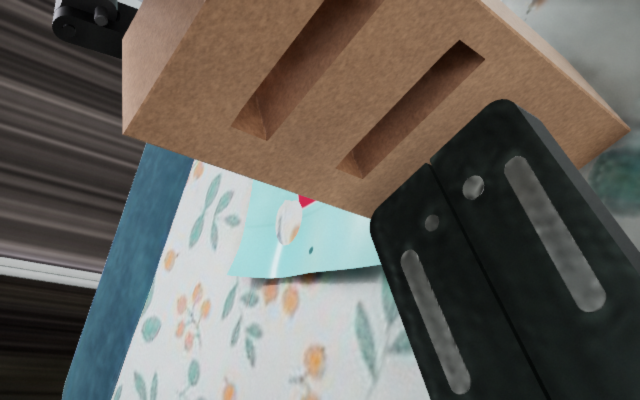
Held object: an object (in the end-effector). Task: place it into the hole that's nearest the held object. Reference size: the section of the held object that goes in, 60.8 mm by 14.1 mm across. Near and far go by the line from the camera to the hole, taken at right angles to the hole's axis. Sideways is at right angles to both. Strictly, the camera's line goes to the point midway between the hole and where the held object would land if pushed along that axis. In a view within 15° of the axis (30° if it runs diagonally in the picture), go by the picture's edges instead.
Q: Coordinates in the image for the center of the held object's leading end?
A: (441, 166)
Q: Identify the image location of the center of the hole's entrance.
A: (405, 116)
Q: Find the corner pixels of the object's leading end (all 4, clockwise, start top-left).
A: (370, 214), (496, 96), (522, 113), (397, 223)
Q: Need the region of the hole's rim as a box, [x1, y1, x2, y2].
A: [334, 38, 485, 179]
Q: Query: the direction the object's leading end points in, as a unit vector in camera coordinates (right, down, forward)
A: [-0.23, -0.75, 0.62]
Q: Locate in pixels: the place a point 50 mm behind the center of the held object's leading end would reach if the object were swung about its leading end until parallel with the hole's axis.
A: (516, 304)
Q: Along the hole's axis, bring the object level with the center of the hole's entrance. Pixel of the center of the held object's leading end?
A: (413, 114)
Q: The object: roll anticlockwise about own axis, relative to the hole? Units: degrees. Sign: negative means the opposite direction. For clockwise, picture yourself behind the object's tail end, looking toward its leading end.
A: 1.4
